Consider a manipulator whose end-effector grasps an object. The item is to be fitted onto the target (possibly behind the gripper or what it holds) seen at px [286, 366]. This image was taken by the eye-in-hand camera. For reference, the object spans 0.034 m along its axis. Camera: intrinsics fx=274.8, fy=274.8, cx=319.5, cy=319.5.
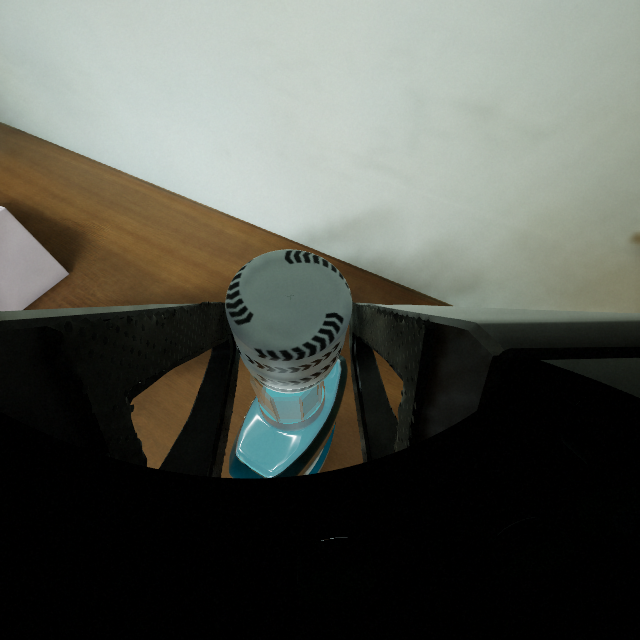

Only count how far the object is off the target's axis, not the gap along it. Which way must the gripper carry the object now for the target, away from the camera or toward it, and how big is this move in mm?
Toward the camera, 5.2 mm.
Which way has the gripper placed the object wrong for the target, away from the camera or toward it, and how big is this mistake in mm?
Away from the camera, 5.2 mm.
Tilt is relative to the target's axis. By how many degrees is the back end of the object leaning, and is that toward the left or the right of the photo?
2°, toward the right.
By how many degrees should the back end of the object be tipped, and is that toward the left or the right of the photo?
2°, toward the left.
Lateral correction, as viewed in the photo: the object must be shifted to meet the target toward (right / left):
Left
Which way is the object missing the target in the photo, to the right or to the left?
It's missing it to the right.
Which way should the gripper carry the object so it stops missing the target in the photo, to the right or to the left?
It should carry it to the left.
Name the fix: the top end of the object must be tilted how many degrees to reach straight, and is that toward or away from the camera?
9 degrees away from the camera
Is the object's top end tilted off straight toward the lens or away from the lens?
Toward the lens, 9 degrees.
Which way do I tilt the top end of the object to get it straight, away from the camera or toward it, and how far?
Away from the camera, 9 degrees
